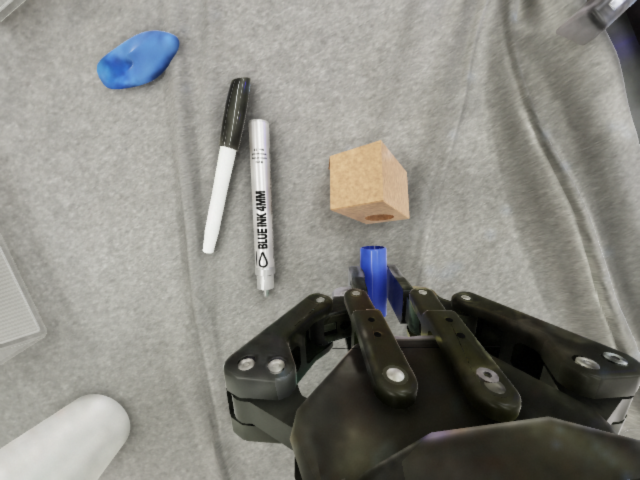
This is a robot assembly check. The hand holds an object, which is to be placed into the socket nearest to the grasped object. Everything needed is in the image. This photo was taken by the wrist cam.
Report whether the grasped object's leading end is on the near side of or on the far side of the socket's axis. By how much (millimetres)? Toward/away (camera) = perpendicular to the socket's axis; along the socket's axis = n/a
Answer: Can't tell exactly from this view: somewhere between 5.0 mm to the near side and 9.0 mm to the far side. A closer look or another angle would help.

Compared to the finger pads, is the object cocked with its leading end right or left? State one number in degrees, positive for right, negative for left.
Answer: -1

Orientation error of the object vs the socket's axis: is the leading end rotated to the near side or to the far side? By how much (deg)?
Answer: Near side, 14 deg

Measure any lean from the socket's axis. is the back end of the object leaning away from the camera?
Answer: yes
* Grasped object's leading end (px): (373, 247)
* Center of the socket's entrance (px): (379, 217)
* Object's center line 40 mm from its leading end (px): (374, 305)
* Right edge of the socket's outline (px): (394, 216)
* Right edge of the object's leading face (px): (386, 247)
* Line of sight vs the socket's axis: 78 deg
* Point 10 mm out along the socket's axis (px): (379, 232)
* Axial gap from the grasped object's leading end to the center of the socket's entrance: 20.4 mm
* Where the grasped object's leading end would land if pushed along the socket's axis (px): (371, 217)
